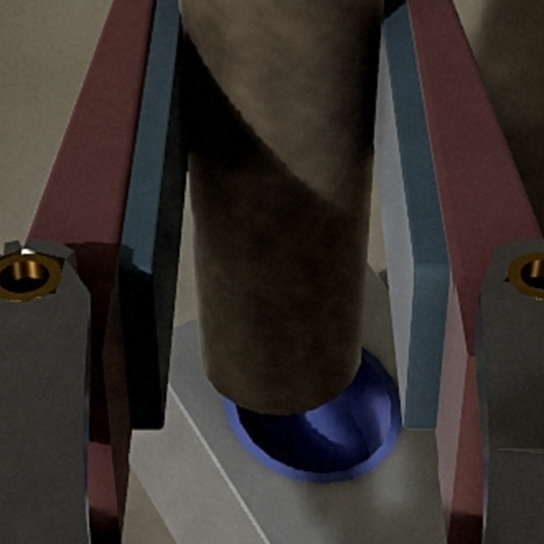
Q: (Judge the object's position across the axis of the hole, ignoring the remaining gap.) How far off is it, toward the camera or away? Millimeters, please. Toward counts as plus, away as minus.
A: +6 mm
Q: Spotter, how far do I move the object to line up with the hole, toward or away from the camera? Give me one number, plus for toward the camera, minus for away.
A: -6 mm
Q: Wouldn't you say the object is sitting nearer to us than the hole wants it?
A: Yes
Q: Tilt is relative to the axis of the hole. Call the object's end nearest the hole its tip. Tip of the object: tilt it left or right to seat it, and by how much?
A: Left by 10°
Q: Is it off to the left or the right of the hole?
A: left
